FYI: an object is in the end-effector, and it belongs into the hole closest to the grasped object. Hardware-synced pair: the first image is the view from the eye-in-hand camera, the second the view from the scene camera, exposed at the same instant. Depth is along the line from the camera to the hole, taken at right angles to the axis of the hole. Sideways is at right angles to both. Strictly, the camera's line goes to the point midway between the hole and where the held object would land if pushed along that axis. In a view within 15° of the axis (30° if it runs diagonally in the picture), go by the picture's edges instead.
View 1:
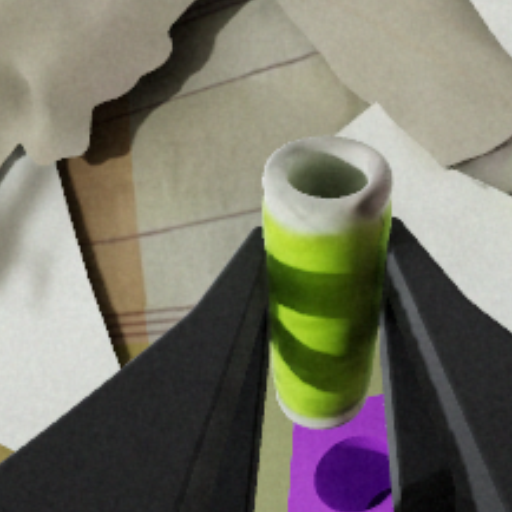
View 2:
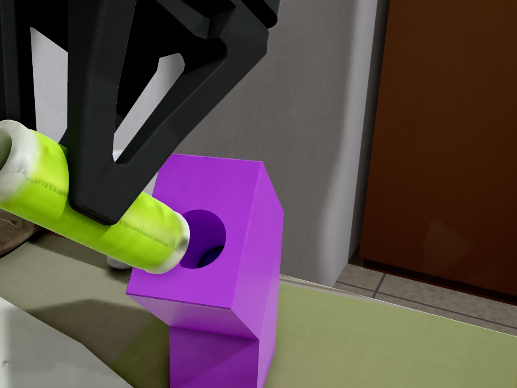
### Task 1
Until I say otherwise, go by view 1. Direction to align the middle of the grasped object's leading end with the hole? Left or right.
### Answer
Left
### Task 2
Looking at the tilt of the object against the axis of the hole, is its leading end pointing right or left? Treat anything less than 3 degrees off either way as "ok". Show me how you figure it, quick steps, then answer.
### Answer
Leading end at (321, 393)
50 mm back along its center line: (326, 239)
If it were straight, that would be at (217, 254)
The difference has a component of 93.0 px right
At about 5.7 px/mm, that's 93.0 / 5.7 = 16.3 mm
Its back end leans asin(16.3 / 50) = 19° that way, so its leading end points left
Final answer: Left
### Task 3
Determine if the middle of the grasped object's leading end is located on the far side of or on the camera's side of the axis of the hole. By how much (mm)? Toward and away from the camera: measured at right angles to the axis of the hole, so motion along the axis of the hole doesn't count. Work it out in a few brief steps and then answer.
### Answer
View 1: leading end at (321, 393), hole at (356, 473)
View 2: leading end at (165, 243), hole at (195, 238)
Let g be the gap along the axis, d the offset away from view 1's camera, and s the offset to the right in view 1
s ≈ 6.3 mm
In view 1 it looks 19.4 mm out along the axis: 0.49 g + 0.87 d - 0.04 s = 19.4
In view 2 it looks 4.6 mm out along the axis: 0.44 g - 0.87 d + 0.23 s = 4.6
Solving: g = 24.5 mm, d = 8.8 mm
Final answer: Far side, 8.8 mm
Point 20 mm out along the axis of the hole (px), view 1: (326, 442)
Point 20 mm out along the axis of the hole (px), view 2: (178, 217)
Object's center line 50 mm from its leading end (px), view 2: (40, 180)
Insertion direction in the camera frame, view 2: [0.19, 0.40, 0.90]
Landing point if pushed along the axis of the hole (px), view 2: (188, 267)
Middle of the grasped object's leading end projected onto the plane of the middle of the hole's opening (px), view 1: (356, 437)
